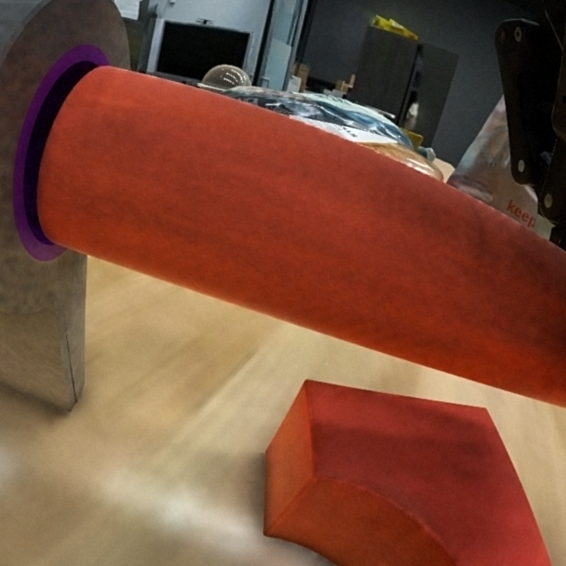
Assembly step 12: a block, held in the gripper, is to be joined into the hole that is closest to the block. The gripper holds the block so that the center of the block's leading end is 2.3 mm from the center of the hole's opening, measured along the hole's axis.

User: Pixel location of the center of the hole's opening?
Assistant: x=73, y=154

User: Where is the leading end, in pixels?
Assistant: x=84, y=155

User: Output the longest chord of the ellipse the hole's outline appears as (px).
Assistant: 189 px

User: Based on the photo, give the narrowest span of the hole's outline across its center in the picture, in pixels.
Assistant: 77 px

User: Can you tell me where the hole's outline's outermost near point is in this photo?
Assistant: x=28, y=145

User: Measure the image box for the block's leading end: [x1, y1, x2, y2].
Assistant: [35, 65, 121, 242]

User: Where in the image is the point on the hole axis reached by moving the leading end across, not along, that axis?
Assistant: x=83, y=156

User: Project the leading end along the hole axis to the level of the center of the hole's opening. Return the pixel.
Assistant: x=74, y=153

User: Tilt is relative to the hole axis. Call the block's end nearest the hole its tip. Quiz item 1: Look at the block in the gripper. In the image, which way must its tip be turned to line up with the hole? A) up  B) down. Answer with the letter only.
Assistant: B
